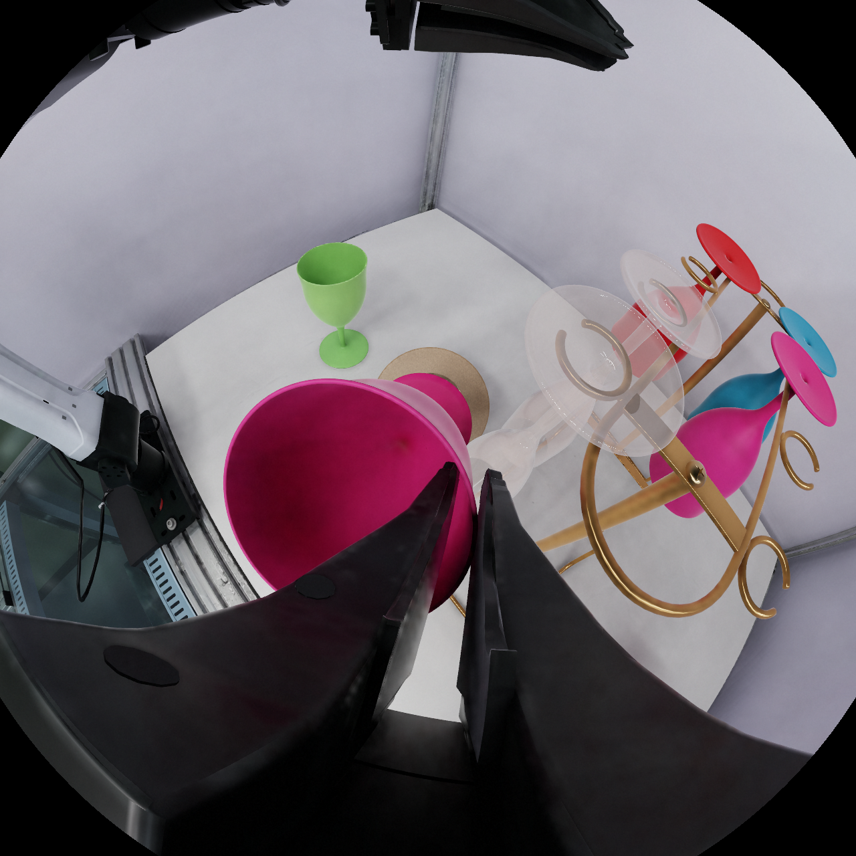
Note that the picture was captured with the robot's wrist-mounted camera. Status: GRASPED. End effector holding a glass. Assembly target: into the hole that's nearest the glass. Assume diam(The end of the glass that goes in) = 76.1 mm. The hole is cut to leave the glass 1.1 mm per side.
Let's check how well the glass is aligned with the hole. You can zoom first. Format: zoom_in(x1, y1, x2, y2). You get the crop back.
zoom_in(290, 330, 520, 560)
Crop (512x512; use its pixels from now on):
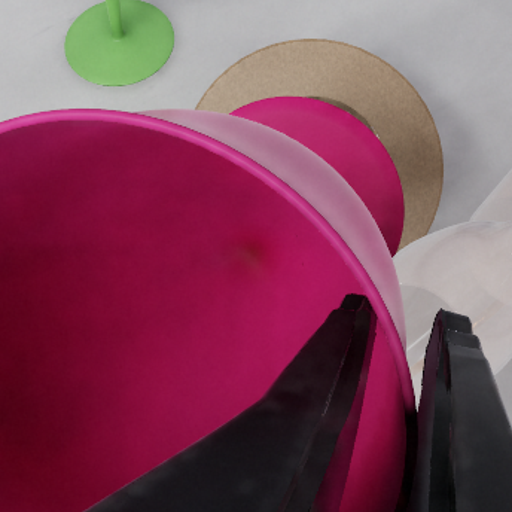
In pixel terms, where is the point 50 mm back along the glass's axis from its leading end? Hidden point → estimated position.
[260, 241]
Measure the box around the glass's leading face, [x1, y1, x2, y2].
[180, 96, 404, 319]
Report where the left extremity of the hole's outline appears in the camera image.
[235, 171]
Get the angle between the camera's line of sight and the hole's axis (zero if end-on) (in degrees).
5.8°
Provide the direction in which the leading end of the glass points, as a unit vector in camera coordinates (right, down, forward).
[0.14, -0.18, 0.97]
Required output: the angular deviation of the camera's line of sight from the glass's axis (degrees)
13.4°
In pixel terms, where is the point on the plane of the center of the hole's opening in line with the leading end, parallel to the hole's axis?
[307, 170]
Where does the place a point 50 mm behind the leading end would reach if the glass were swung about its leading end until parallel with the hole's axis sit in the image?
[278, 237]
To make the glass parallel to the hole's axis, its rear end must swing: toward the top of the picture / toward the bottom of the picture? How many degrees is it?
up, 1.6°
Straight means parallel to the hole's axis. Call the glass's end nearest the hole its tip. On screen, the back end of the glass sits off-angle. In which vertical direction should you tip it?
Up
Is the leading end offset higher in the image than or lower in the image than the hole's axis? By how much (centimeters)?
higher, 0.08 cm
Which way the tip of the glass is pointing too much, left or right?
It points too much to the right.
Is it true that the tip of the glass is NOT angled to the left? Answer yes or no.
yes
